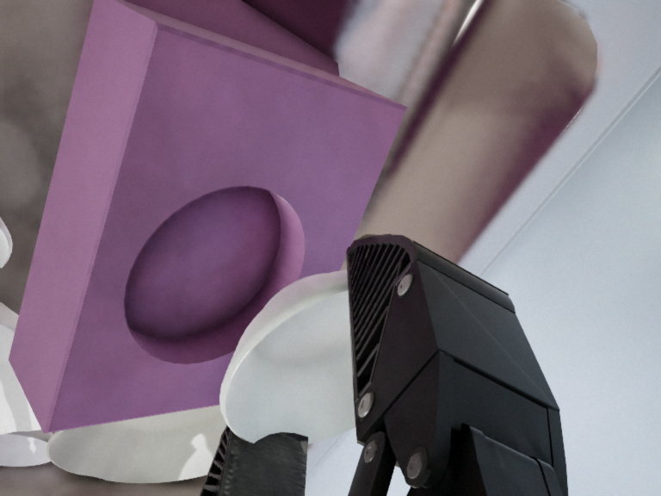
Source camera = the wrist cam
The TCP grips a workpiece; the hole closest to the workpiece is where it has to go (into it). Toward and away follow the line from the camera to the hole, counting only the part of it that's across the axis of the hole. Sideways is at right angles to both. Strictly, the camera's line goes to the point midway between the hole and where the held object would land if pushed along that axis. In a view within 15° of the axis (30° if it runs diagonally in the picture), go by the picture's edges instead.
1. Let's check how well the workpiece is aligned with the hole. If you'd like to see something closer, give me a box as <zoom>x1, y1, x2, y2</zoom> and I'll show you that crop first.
<zoom>70, 40, 460, 430</zoom>
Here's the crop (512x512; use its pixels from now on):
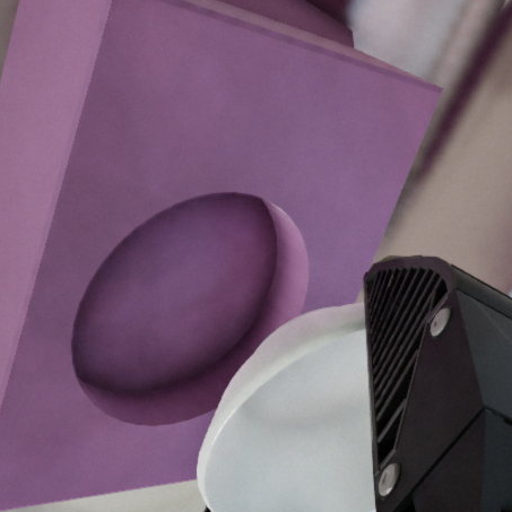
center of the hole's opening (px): (201, 314)
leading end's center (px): (314, 362)
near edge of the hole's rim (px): (119, 242)
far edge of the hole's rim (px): (264, 371)
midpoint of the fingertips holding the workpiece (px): (337, 391)
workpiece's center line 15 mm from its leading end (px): (339, 407)
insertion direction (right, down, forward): [-0.61, -0.46, 0.64]
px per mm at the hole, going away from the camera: 3.0
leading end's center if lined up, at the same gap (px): (243, 356)

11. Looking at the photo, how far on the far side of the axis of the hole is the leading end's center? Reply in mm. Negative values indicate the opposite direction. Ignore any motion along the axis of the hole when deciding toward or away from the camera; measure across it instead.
20.1

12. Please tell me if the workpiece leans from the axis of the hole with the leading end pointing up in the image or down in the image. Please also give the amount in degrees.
15° up

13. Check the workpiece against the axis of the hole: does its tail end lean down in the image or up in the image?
down
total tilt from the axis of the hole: 15°
